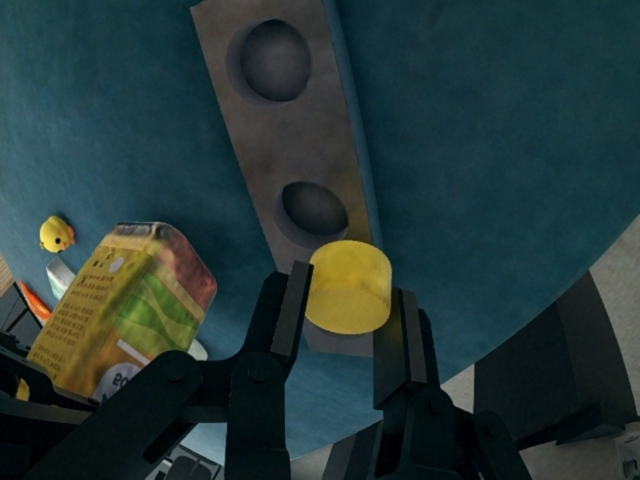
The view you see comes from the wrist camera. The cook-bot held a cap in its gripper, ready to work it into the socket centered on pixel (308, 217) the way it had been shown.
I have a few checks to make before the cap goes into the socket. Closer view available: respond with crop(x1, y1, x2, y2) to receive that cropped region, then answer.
crop(210, 110, 490, 390)
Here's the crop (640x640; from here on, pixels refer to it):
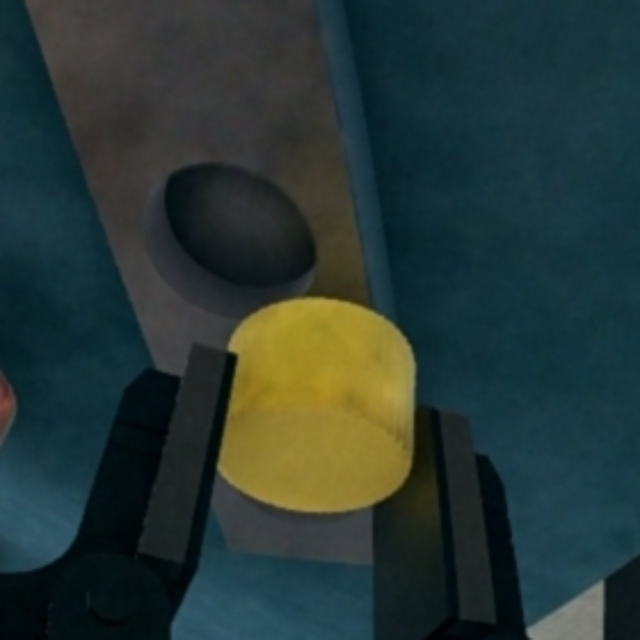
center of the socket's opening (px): (226, 245)
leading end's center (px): (321, 363)
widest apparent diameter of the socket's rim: 184 px
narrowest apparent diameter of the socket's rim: 145 px
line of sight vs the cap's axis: 50°
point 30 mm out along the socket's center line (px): (156, 358)
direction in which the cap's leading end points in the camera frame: [0.15, -0.70, 0.70]
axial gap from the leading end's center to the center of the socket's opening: 12.1 mm
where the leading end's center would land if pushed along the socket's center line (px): (336, 318)

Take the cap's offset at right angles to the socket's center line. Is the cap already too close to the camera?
No

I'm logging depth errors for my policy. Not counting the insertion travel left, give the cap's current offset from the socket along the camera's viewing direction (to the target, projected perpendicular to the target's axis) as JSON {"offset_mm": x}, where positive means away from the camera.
{"offset_mm": 3.9}

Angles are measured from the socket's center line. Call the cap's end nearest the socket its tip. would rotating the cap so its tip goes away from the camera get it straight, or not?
yes

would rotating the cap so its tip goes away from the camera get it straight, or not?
yes

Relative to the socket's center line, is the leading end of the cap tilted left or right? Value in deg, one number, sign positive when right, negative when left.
-11

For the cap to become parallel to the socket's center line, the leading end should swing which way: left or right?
right
